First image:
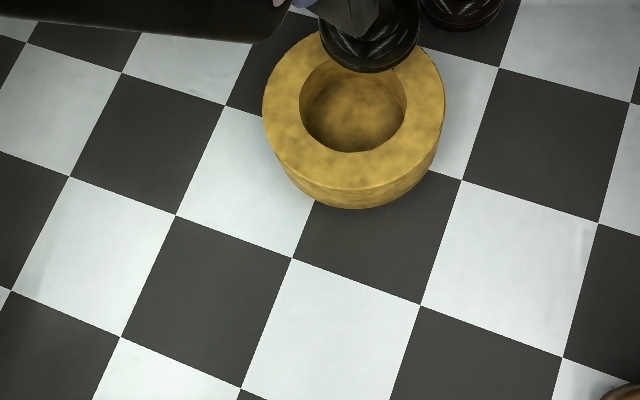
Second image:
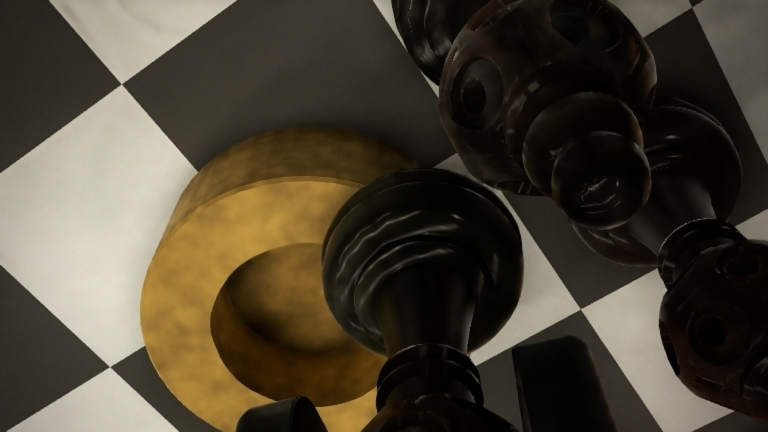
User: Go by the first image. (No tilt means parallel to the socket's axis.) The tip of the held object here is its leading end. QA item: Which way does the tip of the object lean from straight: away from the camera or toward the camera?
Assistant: The tip leans 5° away from the camera.
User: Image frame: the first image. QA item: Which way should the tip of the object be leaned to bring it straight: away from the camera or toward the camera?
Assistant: The tip should be leaned 5° toward the camera.
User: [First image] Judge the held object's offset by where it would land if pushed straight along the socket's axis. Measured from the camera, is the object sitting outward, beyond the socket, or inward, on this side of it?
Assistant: Outward
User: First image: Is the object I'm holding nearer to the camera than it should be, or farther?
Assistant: It's farther than it should be.
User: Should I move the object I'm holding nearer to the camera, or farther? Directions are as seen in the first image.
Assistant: I should move it nearer.
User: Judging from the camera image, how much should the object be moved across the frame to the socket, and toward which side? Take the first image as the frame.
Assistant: 6.5 mm toward the left
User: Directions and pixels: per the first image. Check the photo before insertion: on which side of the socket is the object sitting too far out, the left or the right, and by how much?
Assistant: The right, 6.5 mm
